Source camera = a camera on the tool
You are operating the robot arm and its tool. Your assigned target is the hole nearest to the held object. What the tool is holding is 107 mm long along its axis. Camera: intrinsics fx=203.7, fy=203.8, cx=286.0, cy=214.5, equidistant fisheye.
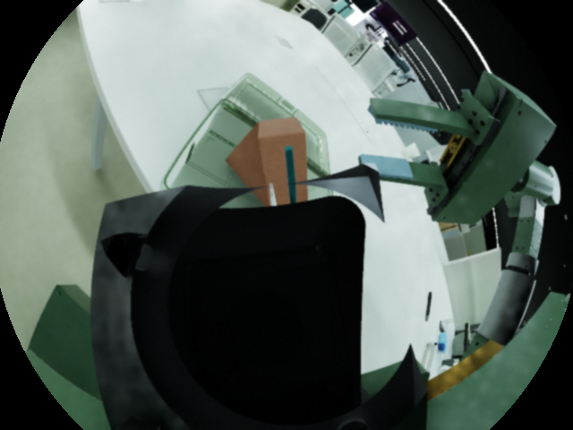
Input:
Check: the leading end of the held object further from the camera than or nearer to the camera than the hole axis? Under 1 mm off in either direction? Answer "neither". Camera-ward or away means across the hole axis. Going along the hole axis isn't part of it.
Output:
further
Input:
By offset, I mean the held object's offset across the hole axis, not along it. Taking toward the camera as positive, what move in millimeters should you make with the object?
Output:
4.9 mm
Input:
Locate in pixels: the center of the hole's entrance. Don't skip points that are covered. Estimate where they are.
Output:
x=291, y=182
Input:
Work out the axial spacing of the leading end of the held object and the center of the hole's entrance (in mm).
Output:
14.3 mm
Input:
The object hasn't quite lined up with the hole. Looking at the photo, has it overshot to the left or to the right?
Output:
It has overshot to the left.
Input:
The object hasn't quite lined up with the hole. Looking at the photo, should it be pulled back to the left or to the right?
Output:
It should be pulled back to the right.
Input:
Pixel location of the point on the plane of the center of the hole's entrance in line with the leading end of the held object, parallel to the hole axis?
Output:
x=273, y=191
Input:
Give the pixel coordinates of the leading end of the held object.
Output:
x=274, y=202
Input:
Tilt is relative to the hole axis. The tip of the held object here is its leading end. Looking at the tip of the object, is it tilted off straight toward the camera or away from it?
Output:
Toward
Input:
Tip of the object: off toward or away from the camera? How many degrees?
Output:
Toward, 24°
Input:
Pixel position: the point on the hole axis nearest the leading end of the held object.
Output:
x=294, y=193
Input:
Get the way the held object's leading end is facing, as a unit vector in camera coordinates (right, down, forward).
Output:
[-0.13, -0.90, 0.41]
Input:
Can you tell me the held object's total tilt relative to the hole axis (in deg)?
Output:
24 degrees
